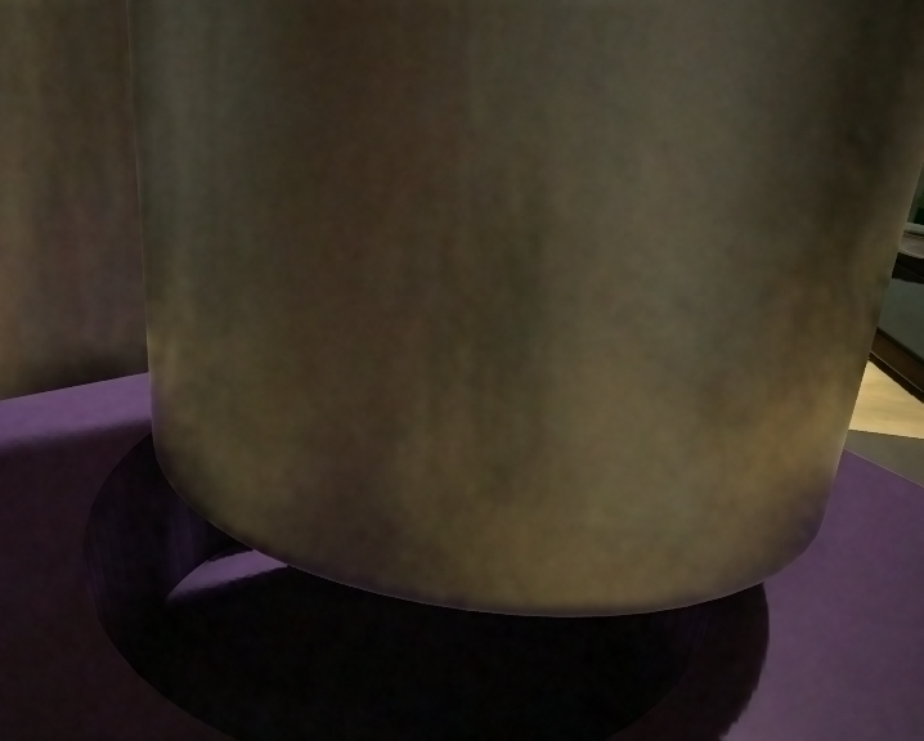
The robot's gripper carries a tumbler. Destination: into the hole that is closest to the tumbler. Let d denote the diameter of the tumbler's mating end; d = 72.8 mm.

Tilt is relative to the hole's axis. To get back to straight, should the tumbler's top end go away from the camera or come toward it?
Toward

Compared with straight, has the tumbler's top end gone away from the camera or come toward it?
Away

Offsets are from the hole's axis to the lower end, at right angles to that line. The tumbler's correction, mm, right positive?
-8.8 mm
